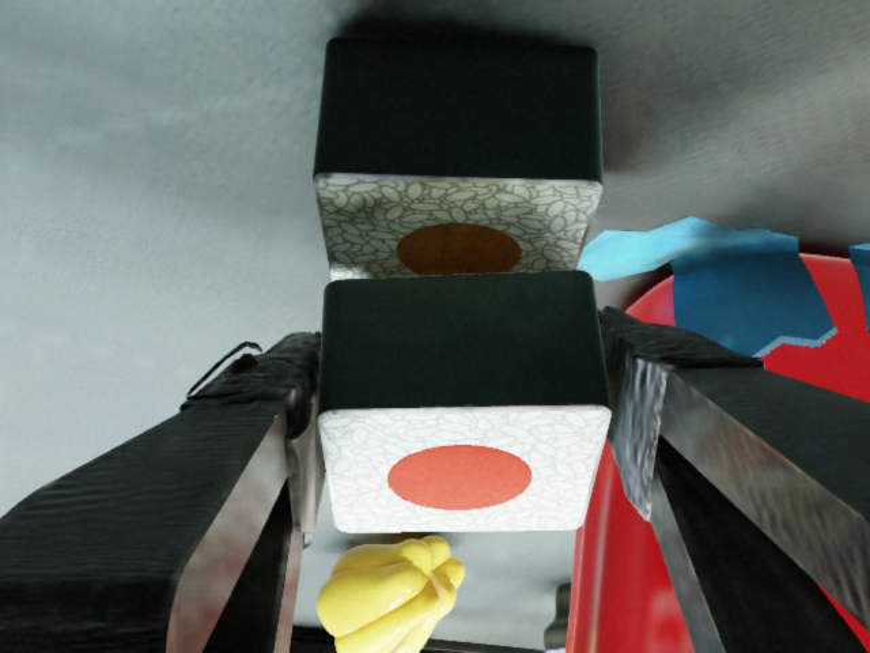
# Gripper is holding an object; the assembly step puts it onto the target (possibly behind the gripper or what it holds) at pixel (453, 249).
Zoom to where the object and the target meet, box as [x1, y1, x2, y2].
[210, 120, 740, 650]
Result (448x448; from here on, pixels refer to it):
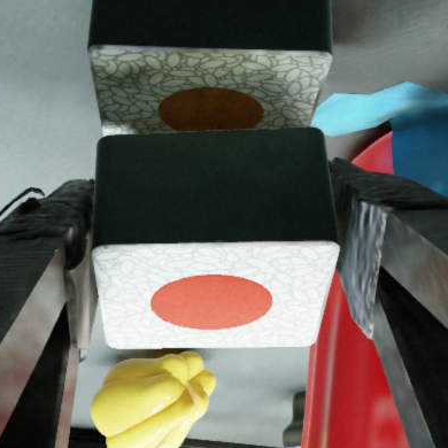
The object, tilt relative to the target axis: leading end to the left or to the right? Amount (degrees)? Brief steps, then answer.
Leading end at [207, 193]
20 mm back along its center line: [213, 296]
If it were straight, that would be at [203, 304]
The difference has a component of 9.1 px to the right
At about 6.09 px/mm, that's 9.1 / 6.09 = 1.5 mm
Its tail end leans asin(1.5 / 20) = 4° that way, so its leading end points to the left
Final answer: 4 deg left
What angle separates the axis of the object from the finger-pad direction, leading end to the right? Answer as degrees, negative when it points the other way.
1
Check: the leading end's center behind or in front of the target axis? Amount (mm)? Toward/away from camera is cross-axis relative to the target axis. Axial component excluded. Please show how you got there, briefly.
Leading end at [207, 193], target at [206, 109]
Gap along the axis ≈ 9.9 mm
Pushed straight on, it lands at [208, 142]
Its miss has a component of 32.9 px away from the viewer
Scale that way ≈ 2.64 px/mm
Offset = 32.9 / 2.64 = 12.5 mm
Final answer: 12.5 mm behind
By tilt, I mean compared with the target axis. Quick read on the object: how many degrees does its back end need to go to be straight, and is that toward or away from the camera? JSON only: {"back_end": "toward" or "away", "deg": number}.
{"back_end": "away", "deg": 11}
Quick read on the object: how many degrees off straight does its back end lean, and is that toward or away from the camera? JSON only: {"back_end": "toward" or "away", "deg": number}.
{"back_end": "toward", "deg": 11}
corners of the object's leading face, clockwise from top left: [91, 131], [327, 124], [303, 242], [110, 249]
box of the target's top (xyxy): [84, 44, 336, 161]
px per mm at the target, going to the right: 6.0
